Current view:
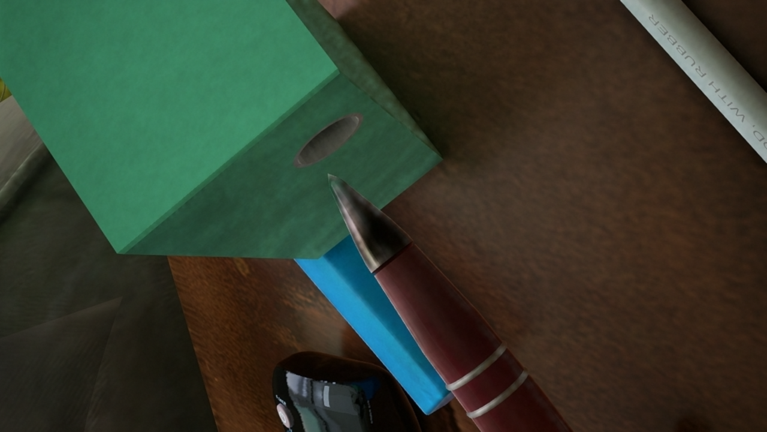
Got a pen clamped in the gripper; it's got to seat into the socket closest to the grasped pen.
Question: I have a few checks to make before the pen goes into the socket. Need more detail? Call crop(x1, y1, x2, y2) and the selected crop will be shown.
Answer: crop(210, 60, 450, 300)
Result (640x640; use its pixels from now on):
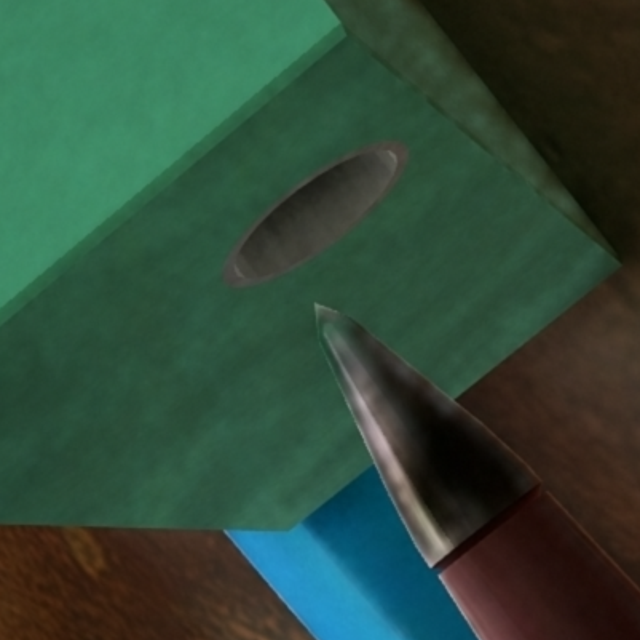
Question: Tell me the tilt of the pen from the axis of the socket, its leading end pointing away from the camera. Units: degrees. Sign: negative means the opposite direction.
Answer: -7
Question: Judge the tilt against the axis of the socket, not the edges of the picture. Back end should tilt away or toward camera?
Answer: toward
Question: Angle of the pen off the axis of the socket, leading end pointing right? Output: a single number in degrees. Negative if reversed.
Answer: -1
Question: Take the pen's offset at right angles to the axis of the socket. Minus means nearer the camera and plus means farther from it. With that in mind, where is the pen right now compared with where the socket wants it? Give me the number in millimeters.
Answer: -4.7 mm
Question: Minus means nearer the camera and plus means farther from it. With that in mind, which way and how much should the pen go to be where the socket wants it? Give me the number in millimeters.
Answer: +4.7 mm
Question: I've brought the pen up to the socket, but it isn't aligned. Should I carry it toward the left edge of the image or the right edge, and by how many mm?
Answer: The right edge, 3.2 mm
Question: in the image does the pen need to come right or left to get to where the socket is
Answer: right
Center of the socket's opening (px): (316, 215)
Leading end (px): (314, 302)
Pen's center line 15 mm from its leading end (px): (471, 506)
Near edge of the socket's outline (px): (298, 189)
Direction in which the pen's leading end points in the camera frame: [-0.61, -0.79, 0.07]
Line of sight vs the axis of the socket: 72 degrees
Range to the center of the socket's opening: 13.1 cm
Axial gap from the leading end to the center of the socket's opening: 5.7 mm
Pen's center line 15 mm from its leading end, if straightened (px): (465, 507)
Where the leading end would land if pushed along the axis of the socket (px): (259, 228)
